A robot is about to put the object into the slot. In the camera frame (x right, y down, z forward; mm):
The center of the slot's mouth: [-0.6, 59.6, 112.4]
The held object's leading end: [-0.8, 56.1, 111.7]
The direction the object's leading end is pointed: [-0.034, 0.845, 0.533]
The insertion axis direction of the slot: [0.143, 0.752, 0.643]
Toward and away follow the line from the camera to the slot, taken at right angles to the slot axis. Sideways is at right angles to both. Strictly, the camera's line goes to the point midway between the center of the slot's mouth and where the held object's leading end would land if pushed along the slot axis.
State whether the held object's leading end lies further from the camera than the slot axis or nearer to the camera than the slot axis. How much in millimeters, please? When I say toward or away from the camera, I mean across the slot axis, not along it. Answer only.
Further, 1.6 mm

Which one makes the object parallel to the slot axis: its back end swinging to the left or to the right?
Left

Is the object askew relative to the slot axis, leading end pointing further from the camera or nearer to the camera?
Nearer

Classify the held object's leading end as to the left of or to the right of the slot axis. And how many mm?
Right, 0.8 mm
